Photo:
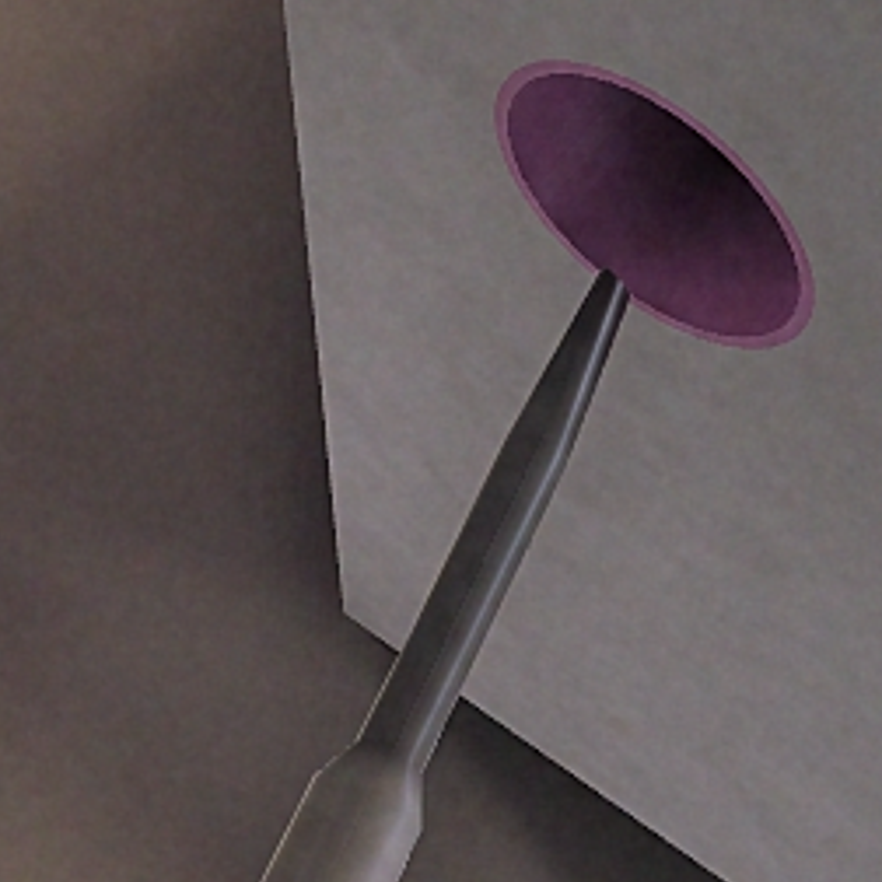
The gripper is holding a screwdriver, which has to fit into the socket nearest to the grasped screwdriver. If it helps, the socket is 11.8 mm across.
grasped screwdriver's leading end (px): (616, 282)
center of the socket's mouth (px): (649, 208)
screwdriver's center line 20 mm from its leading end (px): (360, 817)
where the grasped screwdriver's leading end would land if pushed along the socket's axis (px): (653, 239)
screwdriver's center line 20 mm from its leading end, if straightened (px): (232, 736)
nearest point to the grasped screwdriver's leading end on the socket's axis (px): (612, 252)
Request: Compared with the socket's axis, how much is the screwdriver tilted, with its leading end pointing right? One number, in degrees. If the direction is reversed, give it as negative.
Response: -12.9
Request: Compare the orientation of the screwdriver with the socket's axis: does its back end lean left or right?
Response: right
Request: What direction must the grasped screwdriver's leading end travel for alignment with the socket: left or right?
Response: left
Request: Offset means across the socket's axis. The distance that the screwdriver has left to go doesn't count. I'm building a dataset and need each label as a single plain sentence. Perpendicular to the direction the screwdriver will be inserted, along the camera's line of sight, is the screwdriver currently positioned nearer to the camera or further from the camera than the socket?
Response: It is positioned further from the camera.
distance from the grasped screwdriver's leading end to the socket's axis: 1.7 mm
